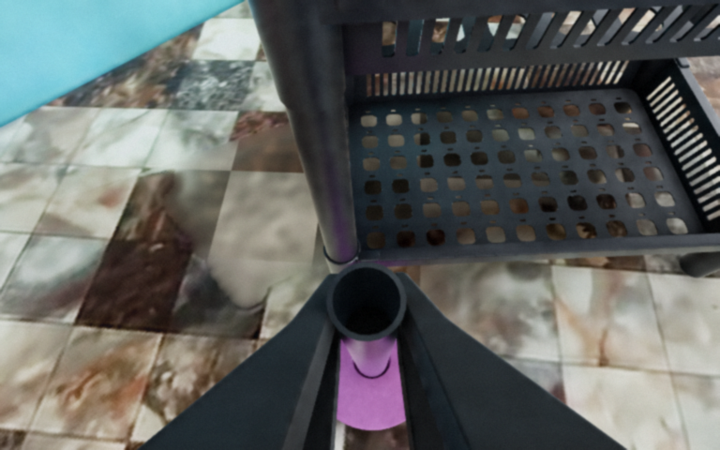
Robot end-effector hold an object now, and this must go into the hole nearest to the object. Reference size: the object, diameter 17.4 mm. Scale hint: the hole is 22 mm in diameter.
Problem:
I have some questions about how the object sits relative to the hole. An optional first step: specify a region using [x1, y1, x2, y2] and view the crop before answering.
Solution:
[320, 320, 420, 420]
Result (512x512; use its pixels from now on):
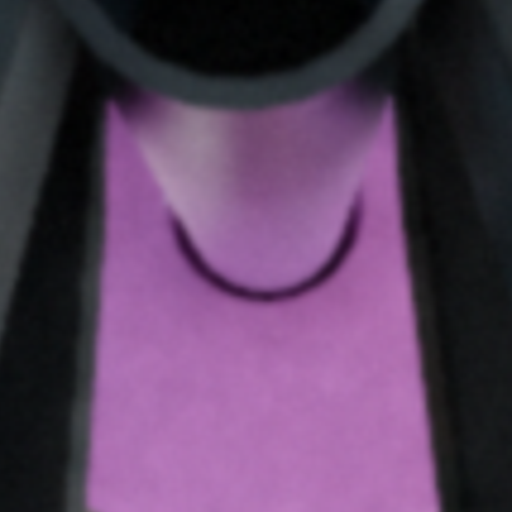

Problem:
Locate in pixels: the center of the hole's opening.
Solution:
(264,194)

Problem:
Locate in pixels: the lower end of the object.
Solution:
(265,205)

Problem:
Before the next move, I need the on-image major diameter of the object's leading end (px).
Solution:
170

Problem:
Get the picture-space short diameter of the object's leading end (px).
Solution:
160

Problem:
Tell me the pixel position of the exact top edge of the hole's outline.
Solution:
(263,91)

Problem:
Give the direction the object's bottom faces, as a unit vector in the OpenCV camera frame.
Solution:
[0.04, 0.41, 0.91]

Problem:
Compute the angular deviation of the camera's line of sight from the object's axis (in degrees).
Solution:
5

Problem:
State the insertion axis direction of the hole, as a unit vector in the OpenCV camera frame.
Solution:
[0.03, 0.45, 0.89]

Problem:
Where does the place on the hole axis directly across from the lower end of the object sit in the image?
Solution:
(264,190)

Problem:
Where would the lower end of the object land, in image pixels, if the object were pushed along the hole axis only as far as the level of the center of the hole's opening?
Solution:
(265,209)

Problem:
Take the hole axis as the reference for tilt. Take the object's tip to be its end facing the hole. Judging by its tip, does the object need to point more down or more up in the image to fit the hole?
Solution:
down

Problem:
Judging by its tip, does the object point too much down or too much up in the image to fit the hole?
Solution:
up

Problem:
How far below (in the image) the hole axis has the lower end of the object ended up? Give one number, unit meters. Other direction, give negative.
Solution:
0.0016

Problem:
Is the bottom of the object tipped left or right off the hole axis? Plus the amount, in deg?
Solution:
0 degrees
